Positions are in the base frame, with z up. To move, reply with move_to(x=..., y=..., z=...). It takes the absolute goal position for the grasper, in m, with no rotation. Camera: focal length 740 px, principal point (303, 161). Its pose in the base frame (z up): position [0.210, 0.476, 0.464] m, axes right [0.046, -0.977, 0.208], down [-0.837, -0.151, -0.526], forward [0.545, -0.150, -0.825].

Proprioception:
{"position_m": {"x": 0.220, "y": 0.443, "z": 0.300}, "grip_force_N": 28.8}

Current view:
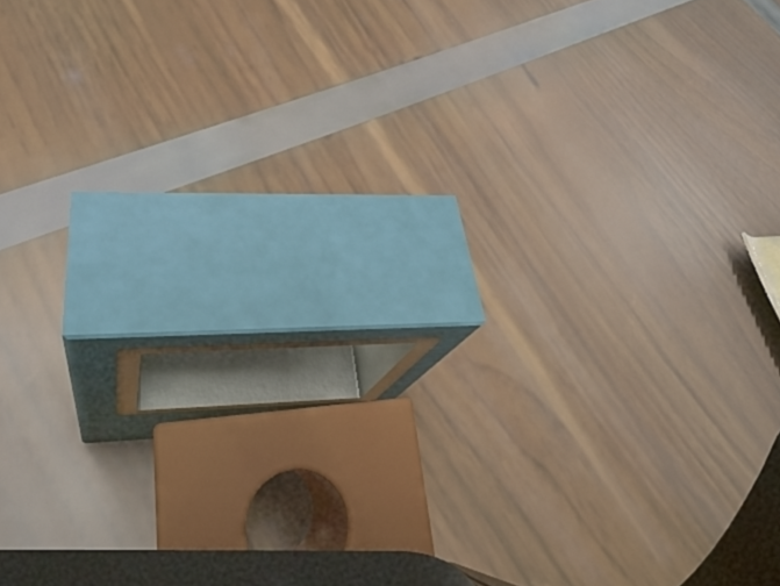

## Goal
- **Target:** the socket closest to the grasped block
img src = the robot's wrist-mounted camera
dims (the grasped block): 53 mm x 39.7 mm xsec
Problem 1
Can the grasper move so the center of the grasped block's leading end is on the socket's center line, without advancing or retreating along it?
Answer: move_to(x=0.220, y=0.444, z=0.300)
